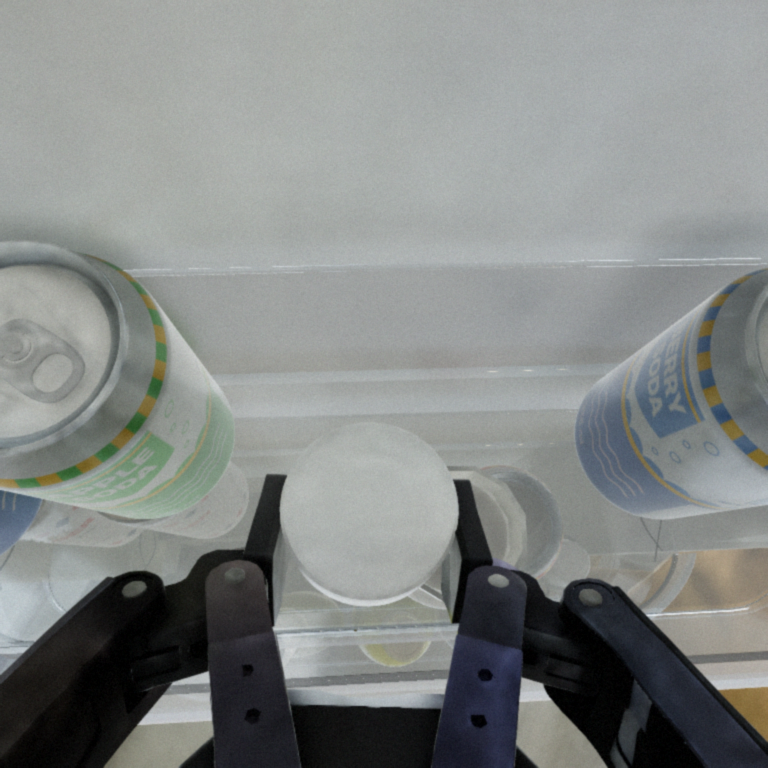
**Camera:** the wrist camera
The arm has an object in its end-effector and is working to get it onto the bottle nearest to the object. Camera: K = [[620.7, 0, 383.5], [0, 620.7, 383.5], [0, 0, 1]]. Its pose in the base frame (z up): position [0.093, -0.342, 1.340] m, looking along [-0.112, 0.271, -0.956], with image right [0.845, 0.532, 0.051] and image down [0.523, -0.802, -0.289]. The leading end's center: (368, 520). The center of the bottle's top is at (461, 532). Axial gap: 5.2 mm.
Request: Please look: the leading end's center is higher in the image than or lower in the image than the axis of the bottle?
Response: Higher
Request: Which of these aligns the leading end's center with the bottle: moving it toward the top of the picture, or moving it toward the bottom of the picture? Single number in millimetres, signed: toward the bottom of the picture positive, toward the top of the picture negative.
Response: +2.9
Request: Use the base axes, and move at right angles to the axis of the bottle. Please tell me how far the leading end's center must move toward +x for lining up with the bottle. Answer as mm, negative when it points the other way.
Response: +23.7
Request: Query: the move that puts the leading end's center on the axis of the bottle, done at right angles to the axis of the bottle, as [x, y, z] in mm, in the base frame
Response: [23.7, 11.5, 0.0]
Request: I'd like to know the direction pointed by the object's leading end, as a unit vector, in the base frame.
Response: [0.06, -0.09, -0.99]
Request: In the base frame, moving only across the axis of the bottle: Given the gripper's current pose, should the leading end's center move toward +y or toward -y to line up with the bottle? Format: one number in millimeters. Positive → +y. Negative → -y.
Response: +11.5
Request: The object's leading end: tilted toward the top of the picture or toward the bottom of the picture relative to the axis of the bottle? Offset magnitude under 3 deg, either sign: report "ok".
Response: Down
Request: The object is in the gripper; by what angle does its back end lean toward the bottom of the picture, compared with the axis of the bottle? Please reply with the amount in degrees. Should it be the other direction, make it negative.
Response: -6
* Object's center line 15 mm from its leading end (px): (369, 508)
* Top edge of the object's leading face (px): (368, 441)
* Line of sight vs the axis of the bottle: 10 deg
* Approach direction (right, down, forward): [-0.05, 0.29, 0.96]
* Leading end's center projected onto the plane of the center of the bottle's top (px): (367, 521)
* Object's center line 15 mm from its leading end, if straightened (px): (369, 515)
